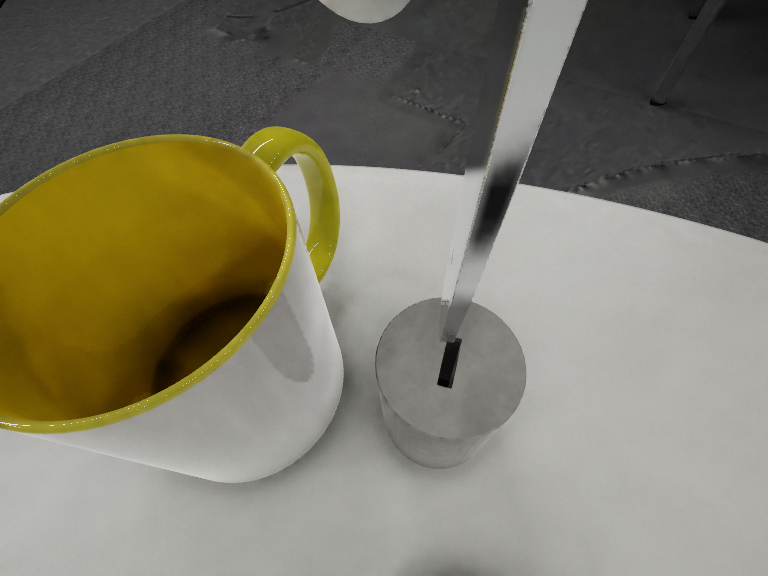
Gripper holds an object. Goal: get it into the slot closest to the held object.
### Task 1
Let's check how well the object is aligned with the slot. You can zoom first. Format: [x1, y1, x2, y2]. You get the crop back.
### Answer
[310, 80, 640, 410]
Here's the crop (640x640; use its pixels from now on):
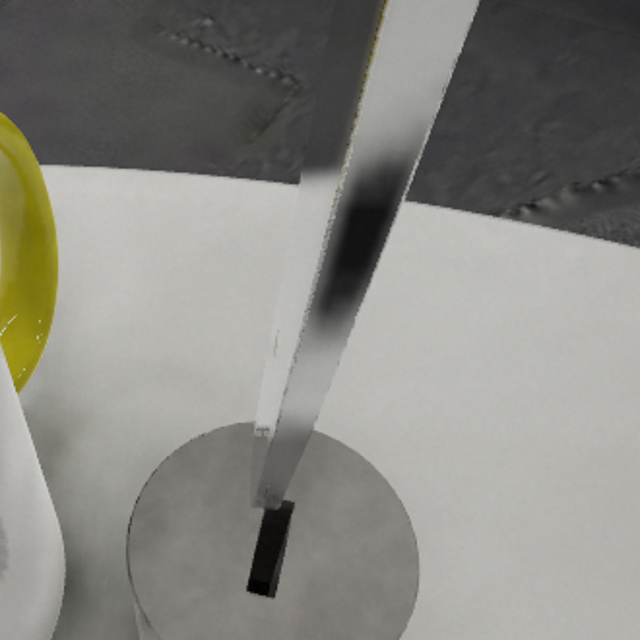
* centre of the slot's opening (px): (271, 545)
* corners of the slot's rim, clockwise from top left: (267, 495), (295, 502), (275, 599), (245, 591)
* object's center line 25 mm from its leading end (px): (283, 400)
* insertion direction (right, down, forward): [0.04, 0.52, 0.85]
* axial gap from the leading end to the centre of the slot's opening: 14.2 mm
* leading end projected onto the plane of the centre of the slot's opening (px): (255, 516)

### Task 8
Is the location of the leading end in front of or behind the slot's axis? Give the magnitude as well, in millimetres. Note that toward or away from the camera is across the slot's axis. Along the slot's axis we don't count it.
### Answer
3.9 mm behind

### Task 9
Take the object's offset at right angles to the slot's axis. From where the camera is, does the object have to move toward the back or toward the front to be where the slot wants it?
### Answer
front

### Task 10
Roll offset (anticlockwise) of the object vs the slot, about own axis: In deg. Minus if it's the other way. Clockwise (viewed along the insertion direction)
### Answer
11

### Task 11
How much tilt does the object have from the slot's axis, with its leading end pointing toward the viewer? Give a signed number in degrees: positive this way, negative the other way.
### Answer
-7

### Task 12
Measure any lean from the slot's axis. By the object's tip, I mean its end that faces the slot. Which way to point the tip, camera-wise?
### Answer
Toward the camera.
